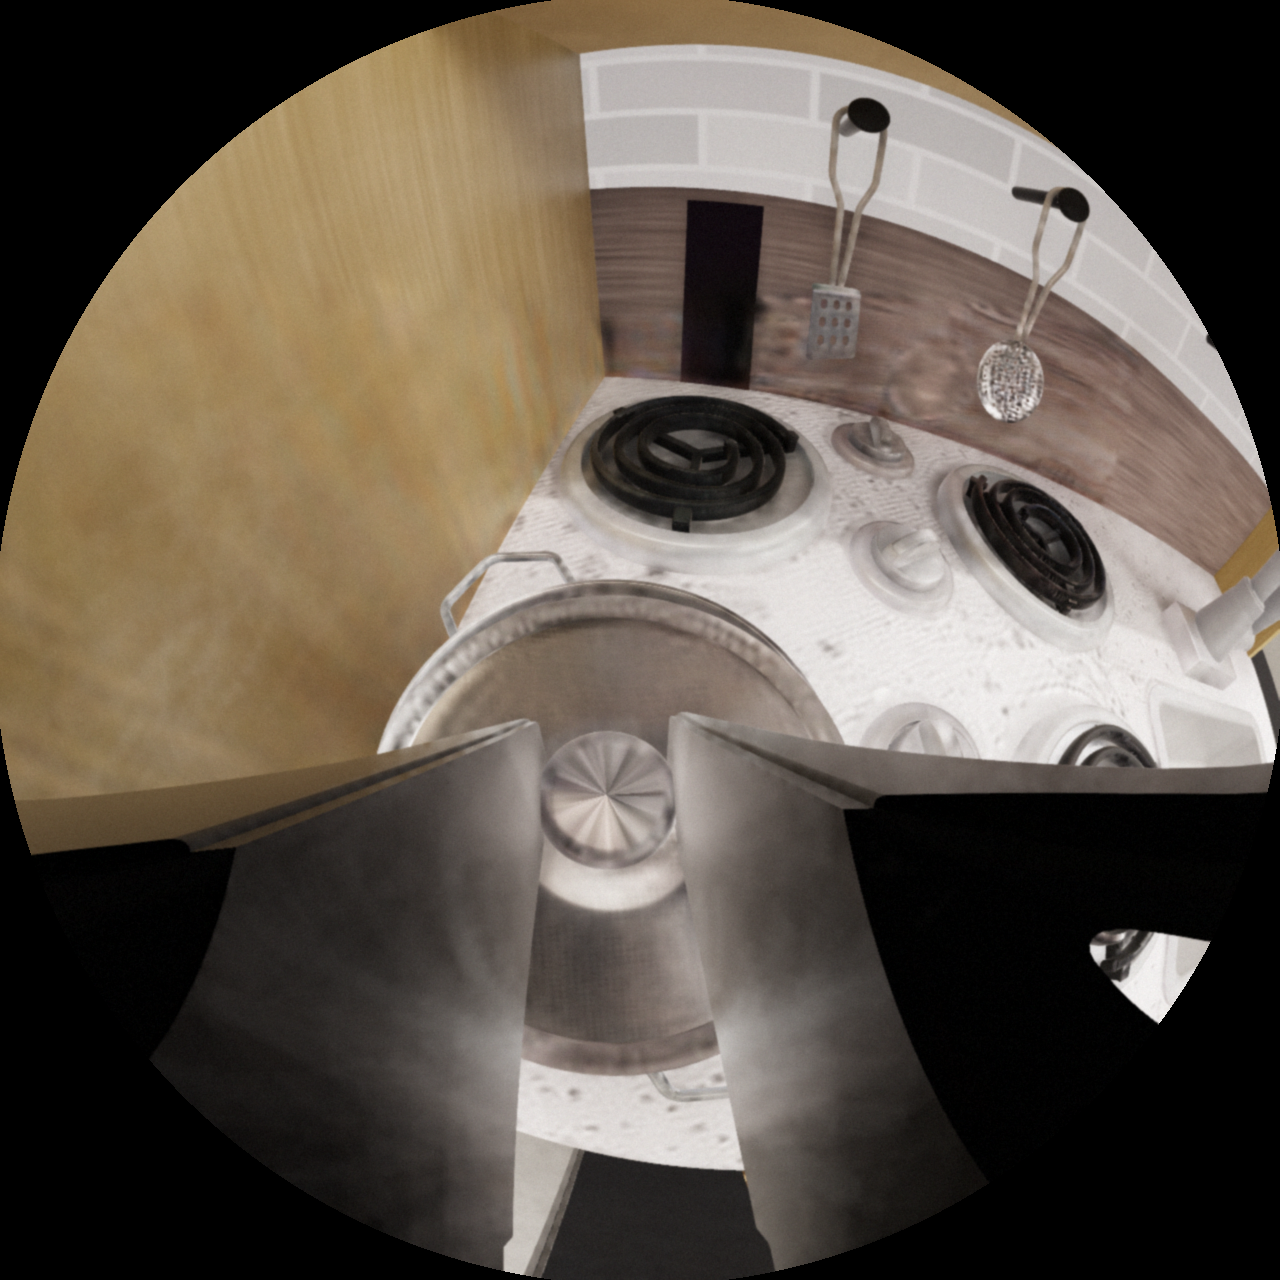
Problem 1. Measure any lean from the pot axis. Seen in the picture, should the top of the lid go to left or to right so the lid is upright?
left

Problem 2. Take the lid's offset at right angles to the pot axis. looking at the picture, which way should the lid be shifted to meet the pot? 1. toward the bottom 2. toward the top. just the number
2

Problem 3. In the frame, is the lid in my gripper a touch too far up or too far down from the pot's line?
down

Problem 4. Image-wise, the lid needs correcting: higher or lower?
Higher

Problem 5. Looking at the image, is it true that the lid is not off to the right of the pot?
No

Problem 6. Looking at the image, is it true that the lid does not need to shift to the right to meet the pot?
Yes
